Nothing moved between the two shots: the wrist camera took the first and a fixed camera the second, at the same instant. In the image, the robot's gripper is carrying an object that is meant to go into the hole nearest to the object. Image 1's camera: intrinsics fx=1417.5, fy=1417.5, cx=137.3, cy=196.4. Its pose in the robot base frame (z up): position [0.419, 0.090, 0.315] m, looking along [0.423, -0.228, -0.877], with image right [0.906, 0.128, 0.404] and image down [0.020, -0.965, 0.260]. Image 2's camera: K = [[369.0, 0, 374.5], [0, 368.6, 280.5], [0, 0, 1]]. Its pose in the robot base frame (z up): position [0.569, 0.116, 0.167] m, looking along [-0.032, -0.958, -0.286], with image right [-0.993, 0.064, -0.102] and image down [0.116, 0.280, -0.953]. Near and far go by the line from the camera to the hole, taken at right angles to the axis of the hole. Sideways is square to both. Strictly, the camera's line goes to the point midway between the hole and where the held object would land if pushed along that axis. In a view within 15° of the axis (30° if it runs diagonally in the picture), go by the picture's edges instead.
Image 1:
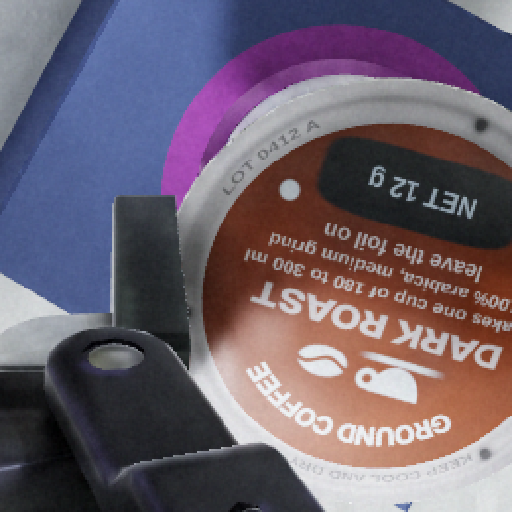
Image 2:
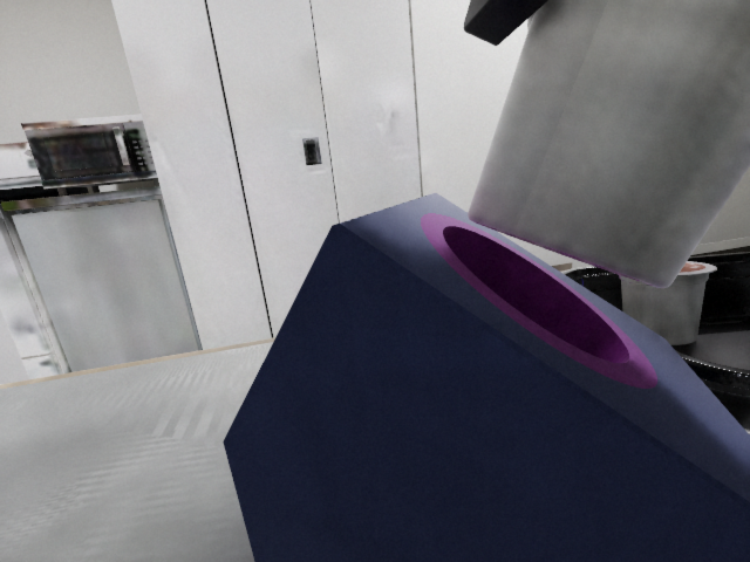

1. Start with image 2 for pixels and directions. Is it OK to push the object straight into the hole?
No. Swing the object's tail end 14° to the right and 7° toward the viewer, pivoting on its leading end. Then slide it straight in.
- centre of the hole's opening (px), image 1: [336, 200]
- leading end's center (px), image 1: [339, 201]
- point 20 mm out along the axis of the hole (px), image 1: [336, 200]
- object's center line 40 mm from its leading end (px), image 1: [377, 287]
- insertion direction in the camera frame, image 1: [0.14, 0.01, 0.99]
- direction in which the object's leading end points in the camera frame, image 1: [0.03, -0.25, 0.97]
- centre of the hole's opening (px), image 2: [531, 284]
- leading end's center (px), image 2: [556, 251]
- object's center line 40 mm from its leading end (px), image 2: [659, 32]
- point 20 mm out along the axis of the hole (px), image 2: [603, 199]
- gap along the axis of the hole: 8.0 mm
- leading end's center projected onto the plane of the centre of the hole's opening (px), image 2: [529, 283]
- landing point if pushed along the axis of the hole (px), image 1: [339, 201]
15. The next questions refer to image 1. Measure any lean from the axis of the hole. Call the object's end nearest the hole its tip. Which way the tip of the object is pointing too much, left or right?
It points too much to the left.
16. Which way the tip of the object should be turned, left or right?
It should be turned to the right.
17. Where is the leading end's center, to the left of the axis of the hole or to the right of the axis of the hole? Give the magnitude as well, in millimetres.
right, 0.5 mm
